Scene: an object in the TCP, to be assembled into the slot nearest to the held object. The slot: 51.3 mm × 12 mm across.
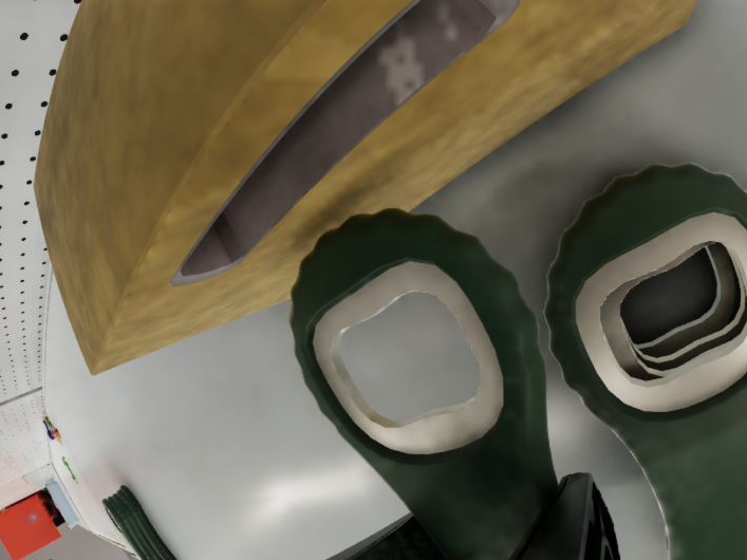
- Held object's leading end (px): (325, 232)
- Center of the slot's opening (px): (304, 158)
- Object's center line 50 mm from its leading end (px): (479, 492)
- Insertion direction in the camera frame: [-0.50, -0.86, 0.05]
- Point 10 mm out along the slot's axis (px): (349, 234)
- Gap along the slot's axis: 3 mm
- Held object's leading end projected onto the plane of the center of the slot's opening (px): (317, 218)
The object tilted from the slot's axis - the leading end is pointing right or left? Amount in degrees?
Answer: 0 degrees
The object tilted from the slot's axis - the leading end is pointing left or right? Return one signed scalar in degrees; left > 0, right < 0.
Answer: 0
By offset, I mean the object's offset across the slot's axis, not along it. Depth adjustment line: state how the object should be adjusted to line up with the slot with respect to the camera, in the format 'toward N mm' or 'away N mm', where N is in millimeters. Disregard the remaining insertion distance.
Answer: toward 22 mm
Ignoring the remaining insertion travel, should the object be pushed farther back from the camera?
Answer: No.
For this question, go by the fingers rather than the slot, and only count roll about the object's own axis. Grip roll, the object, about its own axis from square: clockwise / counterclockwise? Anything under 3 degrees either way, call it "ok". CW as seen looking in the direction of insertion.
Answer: Counterclockwise
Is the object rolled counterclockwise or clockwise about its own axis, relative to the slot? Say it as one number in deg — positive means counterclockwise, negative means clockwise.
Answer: +5
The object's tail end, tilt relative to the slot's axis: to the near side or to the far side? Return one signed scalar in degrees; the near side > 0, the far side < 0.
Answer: +2
